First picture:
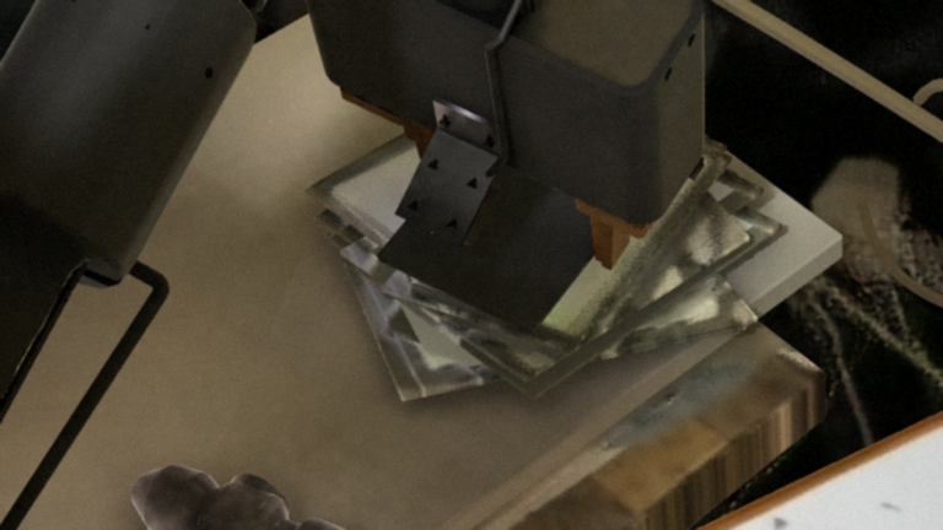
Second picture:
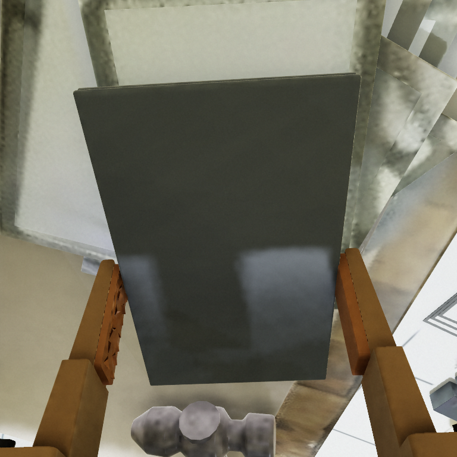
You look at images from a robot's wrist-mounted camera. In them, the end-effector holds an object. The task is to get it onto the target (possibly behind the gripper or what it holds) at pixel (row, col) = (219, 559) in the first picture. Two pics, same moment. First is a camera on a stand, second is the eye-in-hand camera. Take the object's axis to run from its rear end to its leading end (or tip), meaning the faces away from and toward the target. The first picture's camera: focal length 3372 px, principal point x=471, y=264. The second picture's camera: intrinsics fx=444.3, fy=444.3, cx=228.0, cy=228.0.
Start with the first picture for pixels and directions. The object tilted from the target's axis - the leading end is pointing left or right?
left
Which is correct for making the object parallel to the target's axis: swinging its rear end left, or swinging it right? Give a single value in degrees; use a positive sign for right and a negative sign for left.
-5.1
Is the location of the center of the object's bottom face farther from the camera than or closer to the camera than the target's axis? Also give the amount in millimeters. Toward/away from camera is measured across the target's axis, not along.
closer, 13 mm
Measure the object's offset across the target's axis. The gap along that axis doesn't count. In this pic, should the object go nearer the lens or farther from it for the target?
Farther
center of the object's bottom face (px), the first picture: x=534, y=197
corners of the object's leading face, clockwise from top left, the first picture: x=536, y=68, x=687, y=137, x=531, y=336, x=376, y=259
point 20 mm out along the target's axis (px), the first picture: x=555, y=181
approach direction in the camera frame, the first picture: [0.09, 0.71, 0.70]
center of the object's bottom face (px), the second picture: x=229, y=264
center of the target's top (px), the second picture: x=235, y=182
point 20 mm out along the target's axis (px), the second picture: x=227, y=213
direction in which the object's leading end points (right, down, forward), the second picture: [0.00, -0.59, 0.81]
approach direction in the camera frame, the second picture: [0.13, -0.56, 0.82]
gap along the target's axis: 25 mm
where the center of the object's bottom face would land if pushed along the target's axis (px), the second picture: x=238, y=220
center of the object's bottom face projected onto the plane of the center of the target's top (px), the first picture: x=538, y=245
